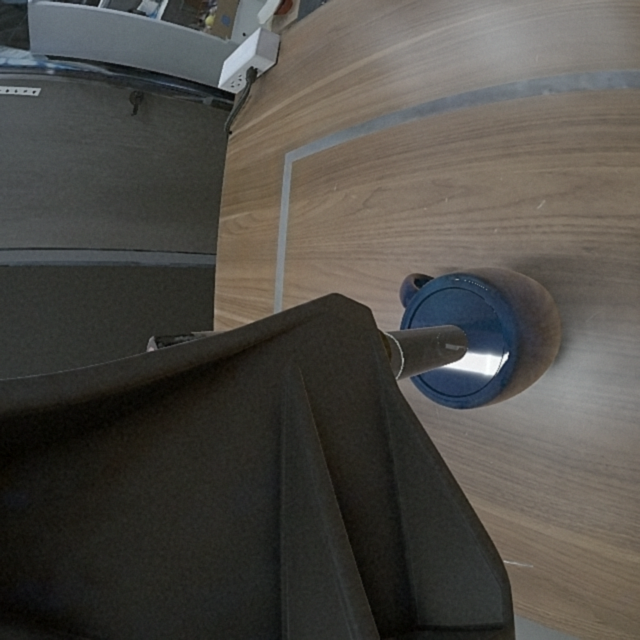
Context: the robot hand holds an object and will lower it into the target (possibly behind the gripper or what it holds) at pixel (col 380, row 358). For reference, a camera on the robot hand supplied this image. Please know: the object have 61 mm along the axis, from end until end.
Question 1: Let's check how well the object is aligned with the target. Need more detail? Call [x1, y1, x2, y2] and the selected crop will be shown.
[360, 260, 510, 410]
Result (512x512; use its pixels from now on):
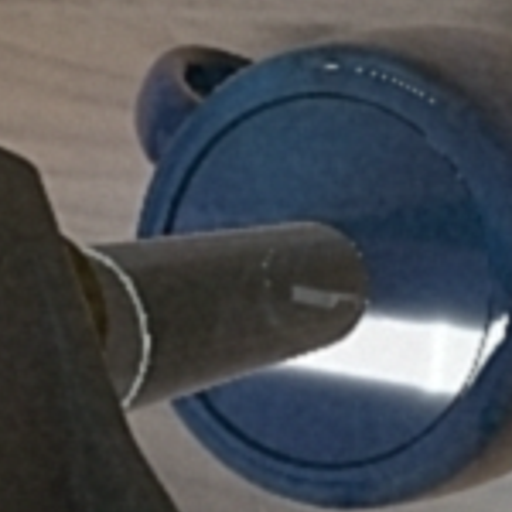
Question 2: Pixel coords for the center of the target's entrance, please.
(71,336)
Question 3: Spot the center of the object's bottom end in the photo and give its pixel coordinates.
(36,316)
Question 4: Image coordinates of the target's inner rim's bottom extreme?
(86,422)
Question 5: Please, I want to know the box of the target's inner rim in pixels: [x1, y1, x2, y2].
[6, 250, 142, 421]
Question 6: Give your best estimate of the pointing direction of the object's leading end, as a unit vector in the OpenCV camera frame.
[0.75, -0.04, 0.66]
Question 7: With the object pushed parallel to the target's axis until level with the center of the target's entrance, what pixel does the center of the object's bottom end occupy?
(150,296)
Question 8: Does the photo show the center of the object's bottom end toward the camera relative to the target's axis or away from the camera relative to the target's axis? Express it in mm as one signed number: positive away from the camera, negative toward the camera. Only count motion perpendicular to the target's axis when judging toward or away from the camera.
-10.7
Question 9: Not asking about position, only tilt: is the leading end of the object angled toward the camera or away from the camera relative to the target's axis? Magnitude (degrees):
0°
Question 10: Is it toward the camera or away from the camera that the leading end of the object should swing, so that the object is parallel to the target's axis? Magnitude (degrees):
0°
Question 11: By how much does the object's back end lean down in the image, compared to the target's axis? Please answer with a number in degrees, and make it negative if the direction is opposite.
0
